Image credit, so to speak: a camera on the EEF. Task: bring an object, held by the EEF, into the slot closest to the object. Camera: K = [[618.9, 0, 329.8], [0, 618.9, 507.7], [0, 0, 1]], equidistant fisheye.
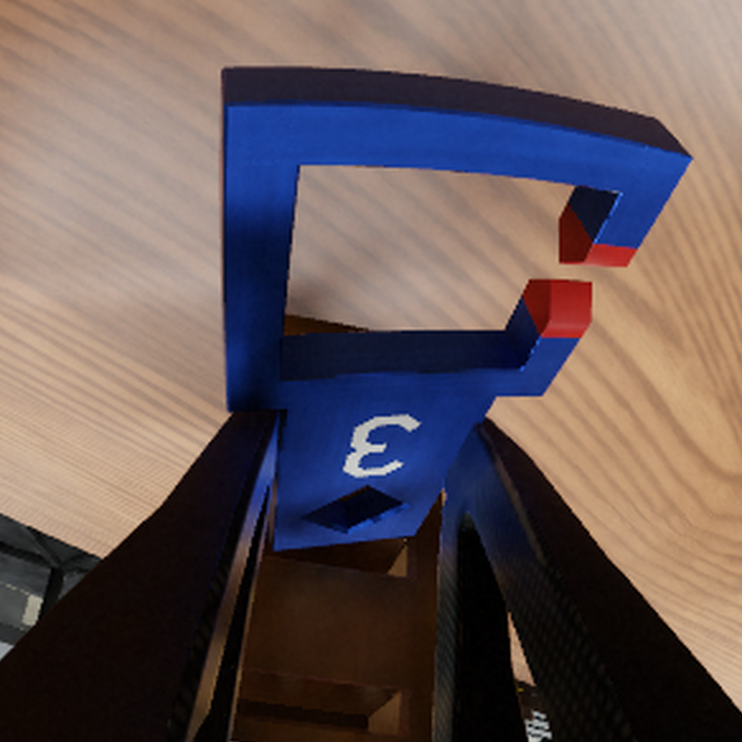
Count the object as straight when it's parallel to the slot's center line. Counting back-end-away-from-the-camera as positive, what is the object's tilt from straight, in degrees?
-4 degrees
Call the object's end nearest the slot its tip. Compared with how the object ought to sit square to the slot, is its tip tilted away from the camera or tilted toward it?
Away from the camera
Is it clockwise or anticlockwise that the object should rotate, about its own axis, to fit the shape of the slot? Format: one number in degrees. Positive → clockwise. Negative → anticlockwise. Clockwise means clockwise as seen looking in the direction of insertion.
15
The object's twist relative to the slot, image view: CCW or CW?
CCW
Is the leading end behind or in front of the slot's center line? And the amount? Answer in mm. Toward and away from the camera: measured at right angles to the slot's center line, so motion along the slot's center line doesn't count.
3 mm behind
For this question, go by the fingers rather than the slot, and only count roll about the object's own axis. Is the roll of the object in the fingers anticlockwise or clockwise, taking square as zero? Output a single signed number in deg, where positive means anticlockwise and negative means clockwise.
15
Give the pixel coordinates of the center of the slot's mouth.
(334, 546)
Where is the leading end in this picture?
(342, 526)
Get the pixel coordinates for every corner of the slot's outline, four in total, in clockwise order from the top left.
(262, 516), (407, 539), (406, 577), (255, 554)
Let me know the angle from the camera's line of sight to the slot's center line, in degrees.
28
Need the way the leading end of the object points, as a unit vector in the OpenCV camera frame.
[-0.12, 0.43, 0.89]
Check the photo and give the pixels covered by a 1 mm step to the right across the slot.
5.2
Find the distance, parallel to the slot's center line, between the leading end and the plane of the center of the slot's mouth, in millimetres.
3 mm
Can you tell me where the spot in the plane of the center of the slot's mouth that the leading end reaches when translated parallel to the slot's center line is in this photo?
(339, 532)
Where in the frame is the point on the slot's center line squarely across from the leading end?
(336, 541)
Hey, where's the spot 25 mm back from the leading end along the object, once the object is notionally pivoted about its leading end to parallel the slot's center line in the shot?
(370, 453)
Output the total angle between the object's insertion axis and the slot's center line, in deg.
4
